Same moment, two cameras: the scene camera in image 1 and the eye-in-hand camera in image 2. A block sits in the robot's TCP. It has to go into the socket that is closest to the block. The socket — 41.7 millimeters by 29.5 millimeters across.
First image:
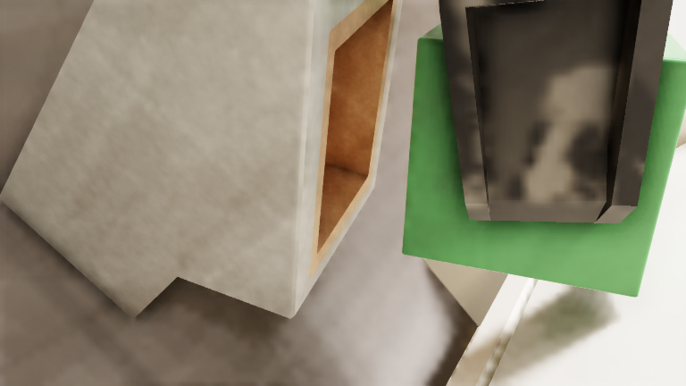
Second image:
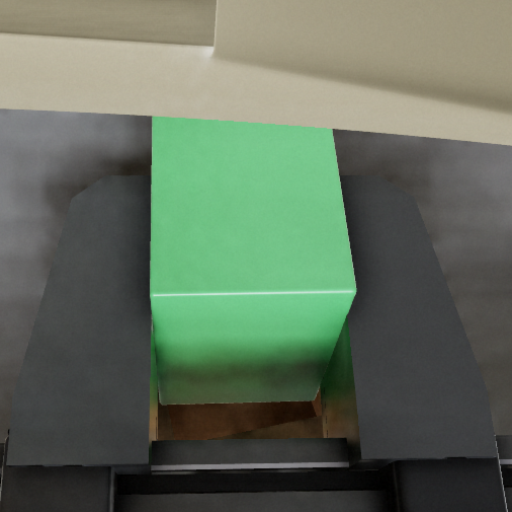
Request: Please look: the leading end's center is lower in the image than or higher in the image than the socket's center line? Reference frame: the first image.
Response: higher
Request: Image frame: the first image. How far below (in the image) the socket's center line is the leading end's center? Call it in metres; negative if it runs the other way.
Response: -0.0024
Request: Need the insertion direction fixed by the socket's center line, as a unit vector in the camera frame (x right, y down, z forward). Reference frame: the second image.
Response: [-0.05, 0.67, 0.74]
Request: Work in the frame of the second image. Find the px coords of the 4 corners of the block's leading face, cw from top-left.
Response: (160, 211), (294, 210), (315, 401), (159, 405)
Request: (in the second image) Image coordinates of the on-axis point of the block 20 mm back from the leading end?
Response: (238, 241)
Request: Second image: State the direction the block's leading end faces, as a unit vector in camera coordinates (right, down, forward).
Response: [-0.04, 0.56, 0.83]
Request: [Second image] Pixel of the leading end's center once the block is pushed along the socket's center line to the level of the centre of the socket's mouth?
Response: (228, 340)
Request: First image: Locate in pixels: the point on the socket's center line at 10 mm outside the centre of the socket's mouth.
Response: (405, 140)
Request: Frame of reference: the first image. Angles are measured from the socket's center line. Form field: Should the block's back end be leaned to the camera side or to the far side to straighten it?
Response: The back end should be leaned 2° to the far side.
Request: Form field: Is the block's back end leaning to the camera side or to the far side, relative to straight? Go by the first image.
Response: The back end leans 2° to the camera side.
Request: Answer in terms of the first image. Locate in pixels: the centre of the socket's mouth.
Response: (354, 126)
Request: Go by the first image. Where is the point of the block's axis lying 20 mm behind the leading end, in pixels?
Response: (538, 146)
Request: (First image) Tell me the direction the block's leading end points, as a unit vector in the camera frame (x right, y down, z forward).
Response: [-0.95, -0.15, 0.29]
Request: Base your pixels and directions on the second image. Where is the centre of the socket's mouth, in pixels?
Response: (229, 329)
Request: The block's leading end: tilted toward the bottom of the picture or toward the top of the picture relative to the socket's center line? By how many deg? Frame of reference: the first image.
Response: 8° down
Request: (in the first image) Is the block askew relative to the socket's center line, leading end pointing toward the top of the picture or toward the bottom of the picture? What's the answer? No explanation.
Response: down
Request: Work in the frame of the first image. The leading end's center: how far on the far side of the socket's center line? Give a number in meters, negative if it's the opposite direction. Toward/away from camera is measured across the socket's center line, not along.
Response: -0.0004
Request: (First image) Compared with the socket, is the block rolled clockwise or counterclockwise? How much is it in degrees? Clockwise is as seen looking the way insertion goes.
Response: 11° clockwise
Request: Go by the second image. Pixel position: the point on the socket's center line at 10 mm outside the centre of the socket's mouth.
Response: (232, 299)
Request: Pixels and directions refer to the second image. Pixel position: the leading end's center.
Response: (232, 299)
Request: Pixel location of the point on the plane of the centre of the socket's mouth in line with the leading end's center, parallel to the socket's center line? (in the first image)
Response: (357, 114)
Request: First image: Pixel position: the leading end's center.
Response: (424, 132)
